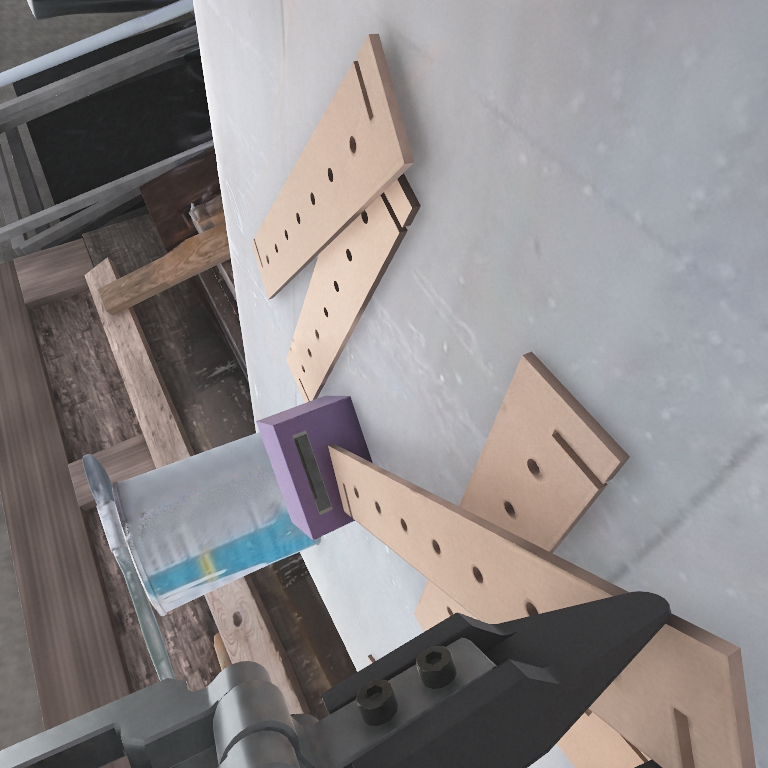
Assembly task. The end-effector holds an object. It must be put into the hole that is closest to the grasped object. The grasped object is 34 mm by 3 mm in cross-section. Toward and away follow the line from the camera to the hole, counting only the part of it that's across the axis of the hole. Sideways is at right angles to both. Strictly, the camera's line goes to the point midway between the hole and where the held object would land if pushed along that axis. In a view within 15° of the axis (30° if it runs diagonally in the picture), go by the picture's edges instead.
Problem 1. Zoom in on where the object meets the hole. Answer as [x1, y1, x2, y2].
[230, 380, 490, 640]
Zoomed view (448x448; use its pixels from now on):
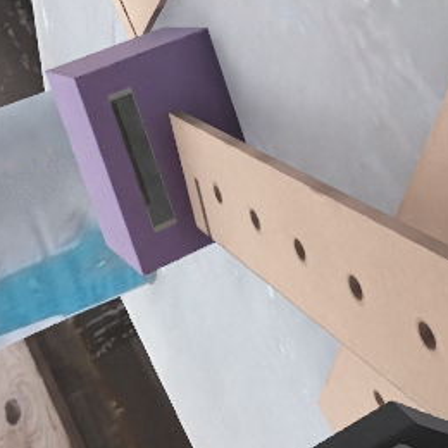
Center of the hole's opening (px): x=142, y=160
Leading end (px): x=188, y=168
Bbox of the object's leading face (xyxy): [168, 109, 206, 227]
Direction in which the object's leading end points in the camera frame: [-0.40, -0.06, 0.91]
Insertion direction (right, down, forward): [-0.40, 0.01, 0.92]
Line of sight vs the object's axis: 23°
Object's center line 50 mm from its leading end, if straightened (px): x=257, y=199
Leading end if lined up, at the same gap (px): x=144, y=160
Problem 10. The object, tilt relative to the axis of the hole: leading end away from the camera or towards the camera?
Towards
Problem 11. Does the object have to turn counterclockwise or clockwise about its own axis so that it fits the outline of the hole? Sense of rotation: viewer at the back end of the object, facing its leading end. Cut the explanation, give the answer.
Counterclockwise
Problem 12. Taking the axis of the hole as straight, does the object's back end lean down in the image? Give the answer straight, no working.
Yes
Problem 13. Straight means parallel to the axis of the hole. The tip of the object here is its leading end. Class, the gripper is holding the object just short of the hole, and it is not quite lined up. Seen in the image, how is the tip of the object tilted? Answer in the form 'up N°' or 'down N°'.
up 4°
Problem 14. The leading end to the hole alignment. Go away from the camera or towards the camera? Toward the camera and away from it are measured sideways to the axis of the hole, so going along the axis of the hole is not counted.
Towards
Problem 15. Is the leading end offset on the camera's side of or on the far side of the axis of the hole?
Far side
